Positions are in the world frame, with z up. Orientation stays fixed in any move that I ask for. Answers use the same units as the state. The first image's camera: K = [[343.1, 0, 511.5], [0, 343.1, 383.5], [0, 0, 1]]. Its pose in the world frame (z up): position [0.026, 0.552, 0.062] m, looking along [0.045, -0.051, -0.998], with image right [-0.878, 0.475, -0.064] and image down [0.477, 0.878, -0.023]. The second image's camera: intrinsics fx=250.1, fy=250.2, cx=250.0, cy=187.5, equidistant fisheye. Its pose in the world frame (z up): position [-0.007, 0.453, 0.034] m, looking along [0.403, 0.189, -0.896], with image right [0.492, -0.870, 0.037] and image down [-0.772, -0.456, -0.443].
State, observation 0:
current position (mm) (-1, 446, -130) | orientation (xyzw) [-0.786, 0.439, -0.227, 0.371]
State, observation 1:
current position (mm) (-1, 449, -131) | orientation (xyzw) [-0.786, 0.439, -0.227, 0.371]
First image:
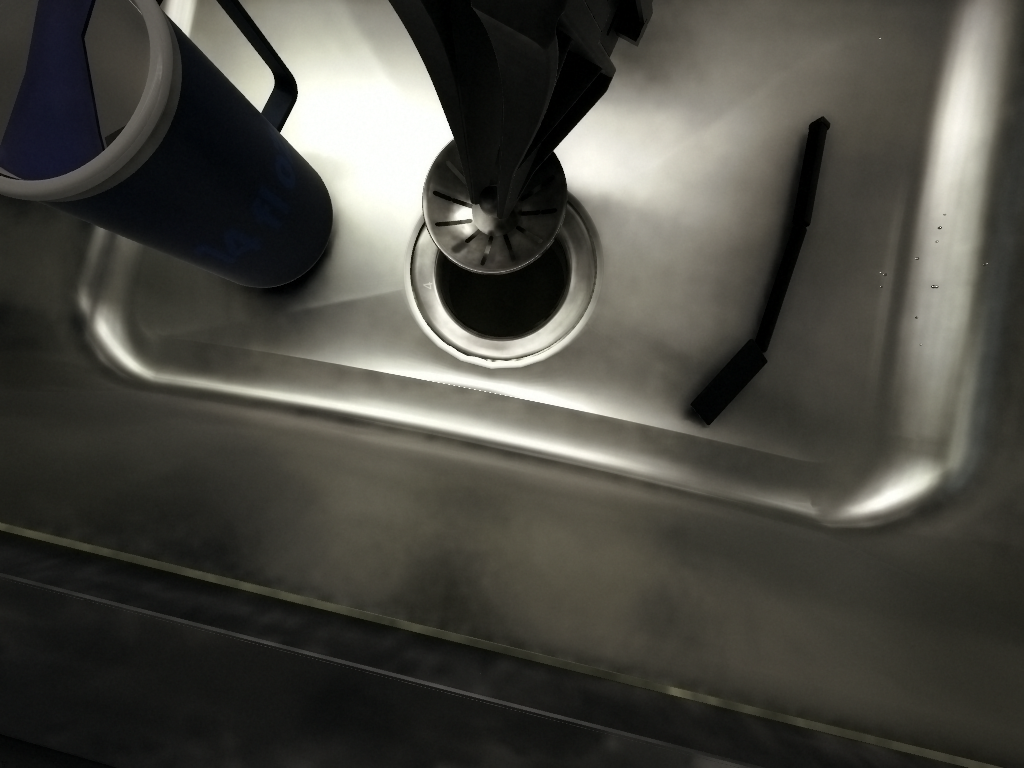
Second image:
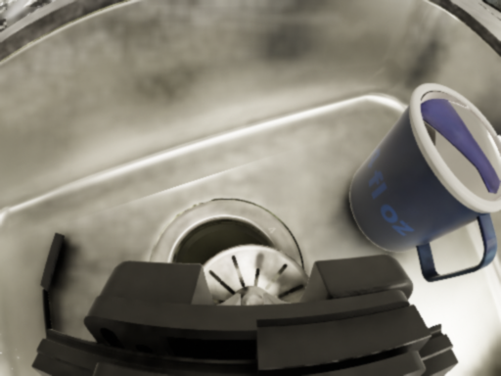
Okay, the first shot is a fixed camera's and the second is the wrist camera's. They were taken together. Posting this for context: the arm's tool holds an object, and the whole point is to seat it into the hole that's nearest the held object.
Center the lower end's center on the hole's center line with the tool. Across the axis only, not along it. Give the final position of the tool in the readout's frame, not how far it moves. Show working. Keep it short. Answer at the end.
Now at (-1, 449, -131)
Move by (13, 29, 0)
x: -1 + 13 = 12
y: 449 + 29 = 478
z: -131 + 0 = -131
=> (12, 478, -131)

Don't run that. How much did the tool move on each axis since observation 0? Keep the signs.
(0, 3, -1)
